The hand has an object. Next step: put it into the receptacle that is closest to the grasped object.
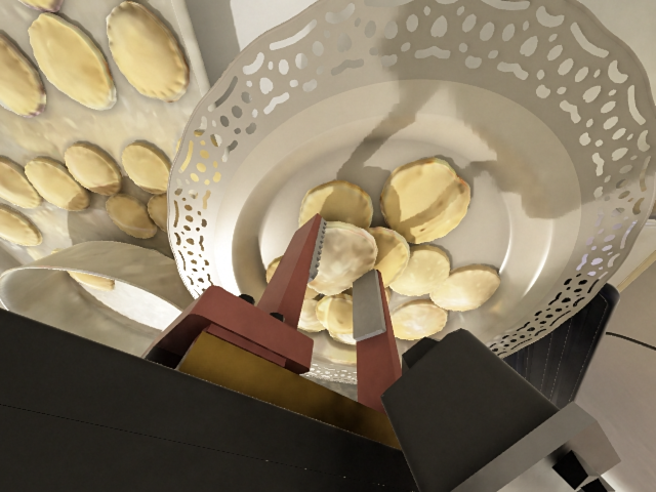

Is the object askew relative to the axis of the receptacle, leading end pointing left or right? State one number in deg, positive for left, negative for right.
5
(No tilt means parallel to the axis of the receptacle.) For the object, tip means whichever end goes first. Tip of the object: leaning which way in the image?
Left
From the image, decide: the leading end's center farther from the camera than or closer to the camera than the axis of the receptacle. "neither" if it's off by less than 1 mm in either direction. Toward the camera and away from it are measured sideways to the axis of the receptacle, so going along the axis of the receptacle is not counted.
closer
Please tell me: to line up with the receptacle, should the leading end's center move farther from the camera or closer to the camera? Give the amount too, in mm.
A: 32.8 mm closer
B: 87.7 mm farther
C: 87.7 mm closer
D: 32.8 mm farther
D
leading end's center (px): (333, 261)
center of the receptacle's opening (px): (378, 286)
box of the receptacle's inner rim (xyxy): [233, 112, 553, 360]
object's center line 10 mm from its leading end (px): (334, 271)
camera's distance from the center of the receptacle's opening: 15.3 cm
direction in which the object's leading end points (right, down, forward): [-0.03, -0.53, 0.85]
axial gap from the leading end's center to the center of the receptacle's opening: 6.5 mm
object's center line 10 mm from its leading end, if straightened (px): (333, 271)
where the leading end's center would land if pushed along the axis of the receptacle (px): (334, 255)
